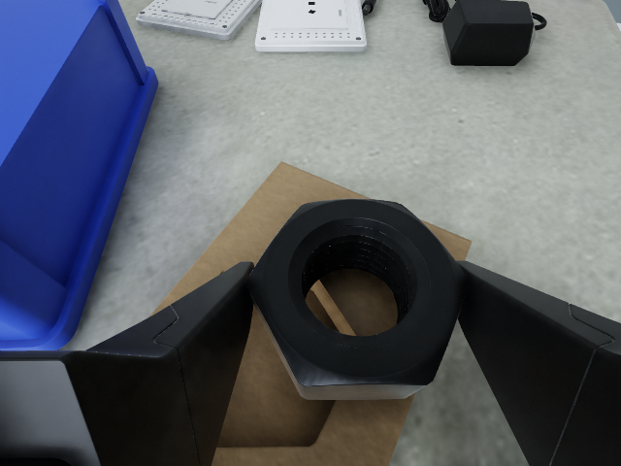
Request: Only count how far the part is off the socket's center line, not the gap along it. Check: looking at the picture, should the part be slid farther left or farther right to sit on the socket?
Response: Farther left
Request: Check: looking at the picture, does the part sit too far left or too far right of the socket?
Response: Too far right
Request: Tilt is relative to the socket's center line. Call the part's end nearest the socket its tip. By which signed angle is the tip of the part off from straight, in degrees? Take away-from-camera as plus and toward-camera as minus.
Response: +2°
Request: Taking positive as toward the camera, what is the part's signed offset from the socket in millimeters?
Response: -9.2 mm
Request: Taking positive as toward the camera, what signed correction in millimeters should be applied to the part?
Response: +9.2 mm
